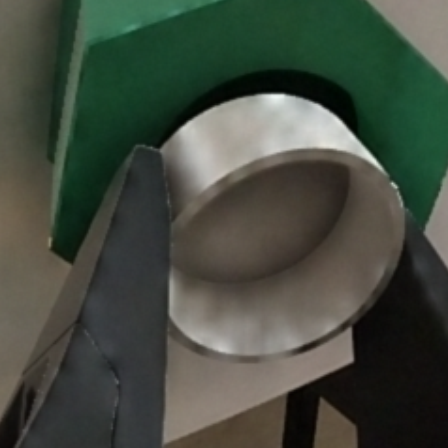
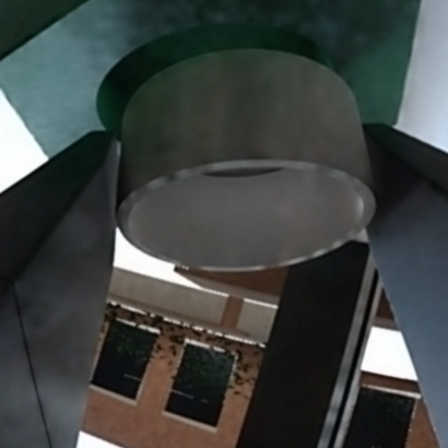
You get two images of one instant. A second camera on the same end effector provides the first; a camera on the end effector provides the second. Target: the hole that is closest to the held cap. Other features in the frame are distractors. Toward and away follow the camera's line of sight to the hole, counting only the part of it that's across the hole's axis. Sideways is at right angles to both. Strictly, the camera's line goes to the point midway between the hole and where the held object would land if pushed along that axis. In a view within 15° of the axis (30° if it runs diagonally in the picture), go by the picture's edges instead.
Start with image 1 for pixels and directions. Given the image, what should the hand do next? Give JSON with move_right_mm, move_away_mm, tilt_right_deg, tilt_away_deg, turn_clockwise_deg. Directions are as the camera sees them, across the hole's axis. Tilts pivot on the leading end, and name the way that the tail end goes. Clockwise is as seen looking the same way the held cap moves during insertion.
{"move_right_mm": 3.3, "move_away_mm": 1.3, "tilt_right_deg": -3, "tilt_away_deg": -4, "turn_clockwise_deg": 0}
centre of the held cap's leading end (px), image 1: (247, 193)
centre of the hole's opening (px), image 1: (264, 181)
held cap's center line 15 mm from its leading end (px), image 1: (273, 247)
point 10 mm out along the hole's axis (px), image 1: (276, 212)
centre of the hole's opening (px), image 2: (217, 102)
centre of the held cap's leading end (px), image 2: (240, 116)
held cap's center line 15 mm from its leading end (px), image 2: (245, 199)
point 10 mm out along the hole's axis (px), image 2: (224, 154)
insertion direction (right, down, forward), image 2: [-0.10, -0.79, 0.60]
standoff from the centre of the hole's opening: 3.9 mm
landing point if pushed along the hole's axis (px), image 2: (237, 96)
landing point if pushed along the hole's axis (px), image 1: (243, 181)
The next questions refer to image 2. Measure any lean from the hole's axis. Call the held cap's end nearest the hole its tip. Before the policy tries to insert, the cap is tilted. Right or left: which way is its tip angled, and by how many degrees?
Right, 5.0 degrees
